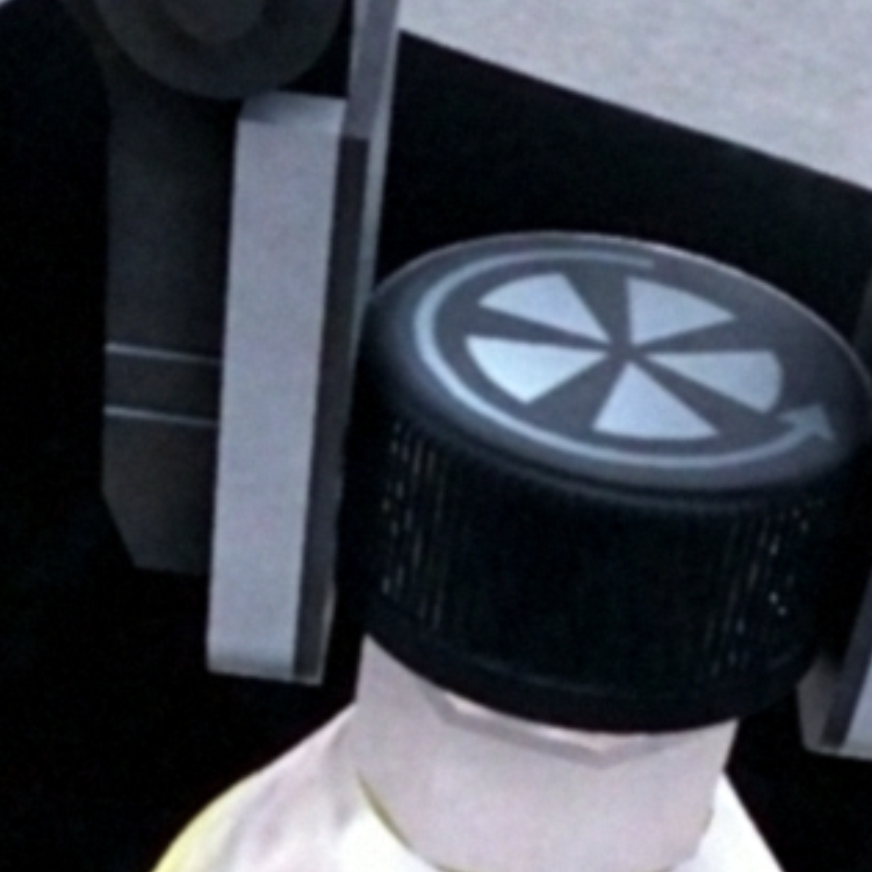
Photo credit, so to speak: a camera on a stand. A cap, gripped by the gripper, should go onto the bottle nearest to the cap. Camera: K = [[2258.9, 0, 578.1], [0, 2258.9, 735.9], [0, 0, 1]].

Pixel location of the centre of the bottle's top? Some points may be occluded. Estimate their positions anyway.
(569, 623)
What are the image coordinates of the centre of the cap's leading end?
(579, 576)
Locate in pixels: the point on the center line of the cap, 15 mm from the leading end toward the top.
(621, 369)
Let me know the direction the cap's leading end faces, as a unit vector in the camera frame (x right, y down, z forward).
[-0.17, 0.77, 0.62]
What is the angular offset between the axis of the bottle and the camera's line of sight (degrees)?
48°
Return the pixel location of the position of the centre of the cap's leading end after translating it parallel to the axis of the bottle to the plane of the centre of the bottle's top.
(568, 625)
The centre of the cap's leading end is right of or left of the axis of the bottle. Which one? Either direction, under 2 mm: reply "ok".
ok
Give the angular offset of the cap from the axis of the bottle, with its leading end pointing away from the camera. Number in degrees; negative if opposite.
-6
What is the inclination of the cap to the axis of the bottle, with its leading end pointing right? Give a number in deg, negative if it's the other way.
+1
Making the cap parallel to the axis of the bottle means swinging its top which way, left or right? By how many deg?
Right, 1°
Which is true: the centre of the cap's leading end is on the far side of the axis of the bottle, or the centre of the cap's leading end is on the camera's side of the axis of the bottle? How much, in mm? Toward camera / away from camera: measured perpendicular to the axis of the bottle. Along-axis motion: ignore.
0 mm
